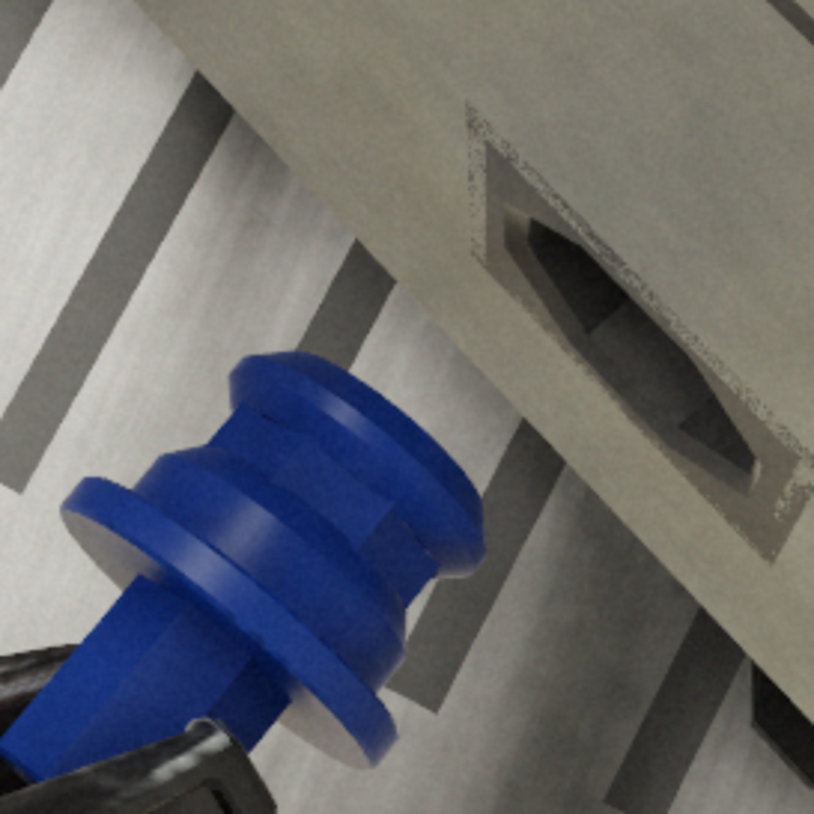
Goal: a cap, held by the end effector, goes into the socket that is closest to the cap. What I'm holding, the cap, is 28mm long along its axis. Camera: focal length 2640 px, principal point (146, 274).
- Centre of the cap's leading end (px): (382, 433)
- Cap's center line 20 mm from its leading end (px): (161, 702)
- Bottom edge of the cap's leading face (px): (498, 529)
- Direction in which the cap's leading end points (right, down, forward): [0.64, -0.74, 0.22]
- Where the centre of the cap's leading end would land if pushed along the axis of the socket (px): (561, 278)
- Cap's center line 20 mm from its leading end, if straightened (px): (118, 662)

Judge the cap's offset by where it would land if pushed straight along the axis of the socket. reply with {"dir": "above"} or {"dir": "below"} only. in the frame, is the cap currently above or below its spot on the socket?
{"dir": "above"}

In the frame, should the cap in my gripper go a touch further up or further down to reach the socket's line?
down

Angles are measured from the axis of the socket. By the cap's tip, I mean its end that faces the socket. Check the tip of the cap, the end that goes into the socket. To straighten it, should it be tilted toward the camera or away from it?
Toward the camera

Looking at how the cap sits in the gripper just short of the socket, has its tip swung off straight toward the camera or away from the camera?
Its tip has swung 6° away from the camera.

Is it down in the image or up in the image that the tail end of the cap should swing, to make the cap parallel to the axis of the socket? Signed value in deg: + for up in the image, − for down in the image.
+9

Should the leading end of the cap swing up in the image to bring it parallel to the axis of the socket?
No

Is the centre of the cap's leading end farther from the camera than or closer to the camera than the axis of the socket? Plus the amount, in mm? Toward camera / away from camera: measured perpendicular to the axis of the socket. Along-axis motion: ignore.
Farther, 0.8 mm
